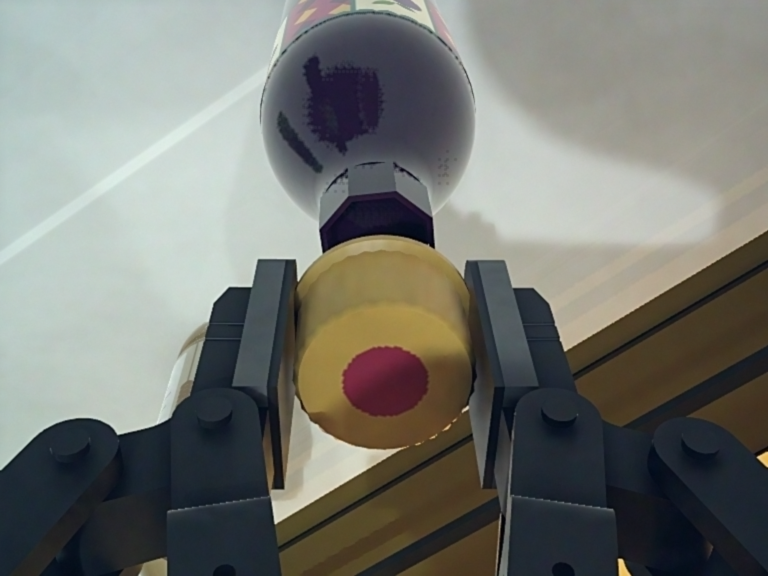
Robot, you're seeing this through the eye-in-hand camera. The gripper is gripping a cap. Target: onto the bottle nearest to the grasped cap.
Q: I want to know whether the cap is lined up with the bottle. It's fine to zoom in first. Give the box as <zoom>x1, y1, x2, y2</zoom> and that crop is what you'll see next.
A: <zoom>220, 90, 550, 420</zoom>
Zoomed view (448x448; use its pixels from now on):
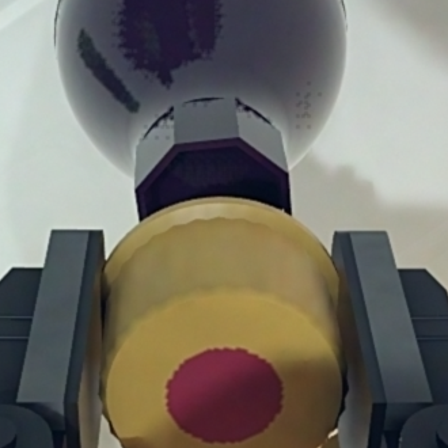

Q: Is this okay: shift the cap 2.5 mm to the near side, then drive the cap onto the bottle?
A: No. That move goes the wrong way. Shift the cap 2.5 mm to the far side. Then push it straight on.

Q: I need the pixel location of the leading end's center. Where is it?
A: (218, 308)

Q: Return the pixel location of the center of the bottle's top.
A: (214, 211)

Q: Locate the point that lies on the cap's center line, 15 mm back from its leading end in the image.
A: (223, 372)

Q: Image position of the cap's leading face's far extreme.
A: (224, 408)

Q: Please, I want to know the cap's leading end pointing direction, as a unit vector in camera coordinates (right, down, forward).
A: [-0.04, -0.50, 0.87]

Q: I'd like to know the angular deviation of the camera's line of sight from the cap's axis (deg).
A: 32°

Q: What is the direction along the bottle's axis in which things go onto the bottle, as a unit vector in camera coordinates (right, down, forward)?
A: [-0.03, -0.50, 0.86]

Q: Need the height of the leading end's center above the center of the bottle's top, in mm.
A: 32.9 mm

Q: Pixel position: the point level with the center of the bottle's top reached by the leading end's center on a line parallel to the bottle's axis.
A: (212, 197)

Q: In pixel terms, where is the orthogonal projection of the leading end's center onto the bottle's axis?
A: (221, 323)
